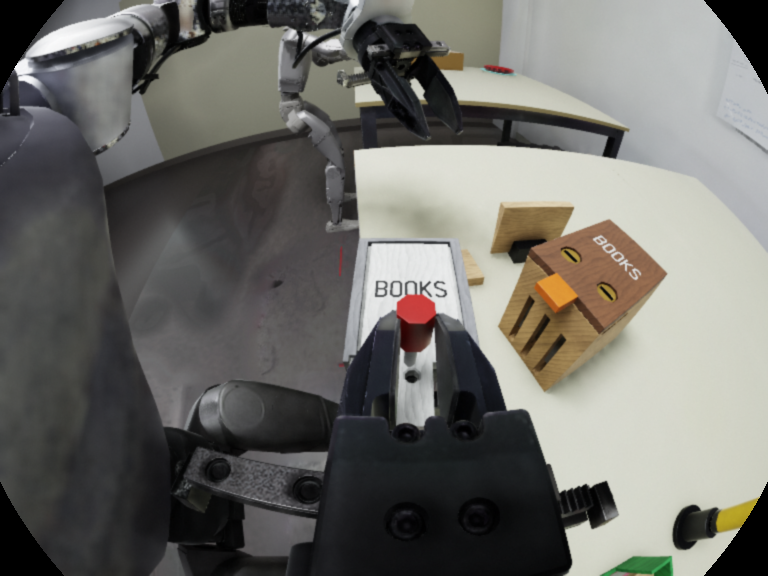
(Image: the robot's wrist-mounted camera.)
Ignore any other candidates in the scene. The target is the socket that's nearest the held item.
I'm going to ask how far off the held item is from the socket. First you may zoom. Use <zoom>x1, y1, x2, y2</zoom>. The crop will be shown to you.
<zoom>360, 320, 460, 420</zoom>
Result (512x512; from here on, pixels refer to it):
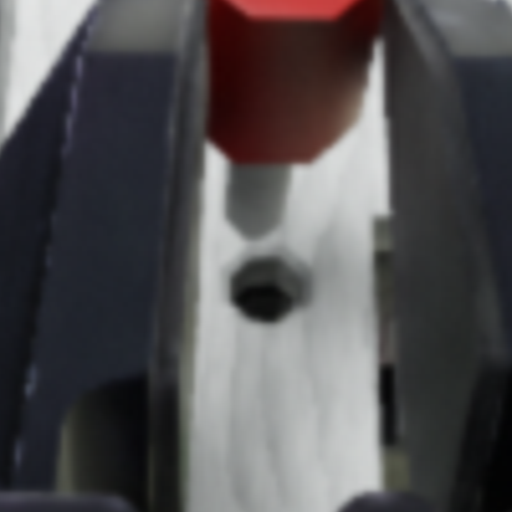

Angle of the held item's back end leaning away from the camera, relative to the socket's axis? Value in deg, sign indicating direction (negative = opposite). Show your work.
If it were straight, the held item would be seen about 26° from end-on
It's seen about 30° from end-on
Its back end leans 30 - 26 = 4° farther from the camera, so its bottom points closer to the camera
Answer: 4

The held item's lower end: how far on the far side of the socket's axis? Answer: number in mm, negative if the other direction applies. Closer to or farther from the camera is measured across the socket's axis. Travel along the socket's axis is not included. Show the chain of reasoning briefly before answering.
Bottom at (252, 229), socket at (266, 285)
Gap along the axis ≈ 7.4 mm
Pushed straight in, it lands at (249, 261)
Its miss has a component of 22.4 px farther from the camera
Scale that way ≈ 8.91 px/mm
Offset = 22.4 / 8.91 = 2.5 mm
Answer: 2.5

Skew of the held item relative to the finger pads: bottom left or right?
left

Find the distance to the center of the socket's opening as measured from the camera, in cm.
15.4 cm

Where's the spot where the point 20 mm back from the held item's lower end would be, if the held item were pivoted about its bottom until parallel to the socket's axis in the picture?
(259, 126)
